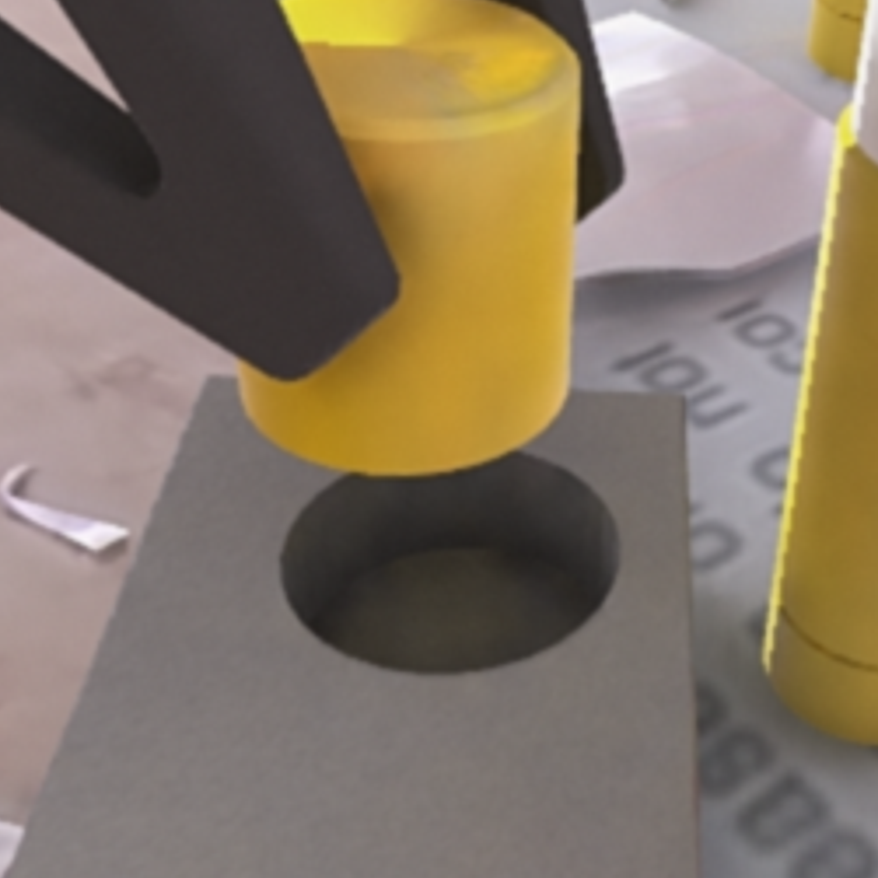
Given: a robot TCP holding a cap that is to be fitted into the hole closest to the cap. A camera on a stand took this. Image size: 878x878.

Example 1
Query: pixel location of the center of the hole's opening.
(455, 549)
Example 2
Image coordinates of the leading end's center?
(409, 376)
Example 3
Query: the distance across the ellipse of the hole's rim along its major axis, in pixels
341
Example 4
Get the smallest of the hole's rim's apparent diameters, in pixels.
228
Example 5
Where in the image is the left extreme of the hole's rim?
(279, 561)
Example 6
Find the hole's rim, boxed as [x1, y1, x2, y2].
[280, 444, 620, 674]
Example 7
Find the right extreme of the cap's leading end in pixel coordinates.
(568, 371)
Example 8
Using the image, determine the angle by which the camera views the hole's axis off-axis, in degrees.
46.3
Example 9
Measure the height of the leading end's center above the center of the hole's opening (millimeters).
25
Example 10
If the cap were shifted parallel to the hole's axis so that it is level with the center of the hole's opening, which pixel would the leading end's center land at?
(419, 592)
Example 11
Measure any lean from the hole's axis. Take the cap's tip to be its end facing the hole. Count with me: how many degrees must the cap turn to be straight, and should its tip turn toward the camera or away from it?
1.6 degrees, away from the camera.
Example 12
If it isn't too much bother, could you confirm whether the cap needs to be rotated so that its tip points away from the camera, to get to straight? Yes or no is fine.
Yes
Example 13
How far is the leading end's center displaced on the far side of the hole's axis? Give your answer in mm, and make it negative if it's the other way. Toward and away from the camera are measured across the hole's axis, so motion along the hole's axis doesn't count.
-5
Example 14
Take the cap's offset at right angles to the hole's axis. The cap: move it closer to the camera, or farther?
Farther
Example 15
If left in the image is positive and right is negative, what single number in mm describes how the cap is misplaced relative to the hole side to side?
+3 mm
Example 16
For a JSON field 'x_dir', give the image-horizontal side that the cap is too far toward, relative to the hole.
left
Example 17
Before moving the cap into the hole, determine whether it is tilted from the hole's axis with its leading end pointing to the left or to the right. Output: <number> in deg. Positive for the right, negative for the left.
-0.5
